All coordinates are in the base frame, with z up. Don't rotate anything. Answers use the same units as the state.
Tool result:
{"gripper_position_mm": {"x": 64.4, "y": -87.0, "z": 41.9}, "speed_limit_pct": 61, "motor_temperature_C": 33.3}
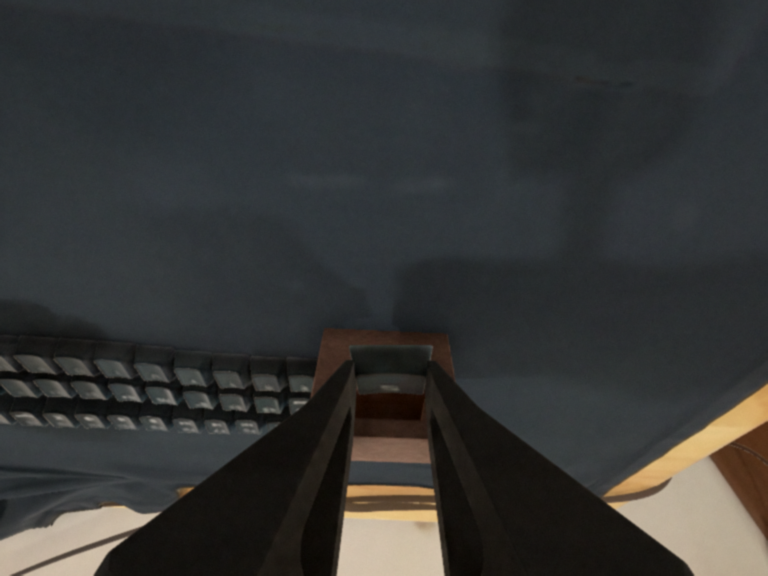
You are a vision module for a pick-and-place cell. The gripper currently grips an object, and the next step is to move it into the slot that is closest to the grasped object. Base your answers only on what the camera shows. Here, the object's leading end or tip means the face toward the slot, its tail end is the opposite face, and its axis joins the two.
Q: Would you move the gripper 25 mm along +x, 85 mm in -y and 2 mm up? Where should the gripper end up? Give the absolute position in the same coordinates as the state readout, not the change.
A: {"x": 89.4, "y": -172.0, "z": 43.9}
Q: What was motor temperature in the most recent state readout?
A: 33.3 C
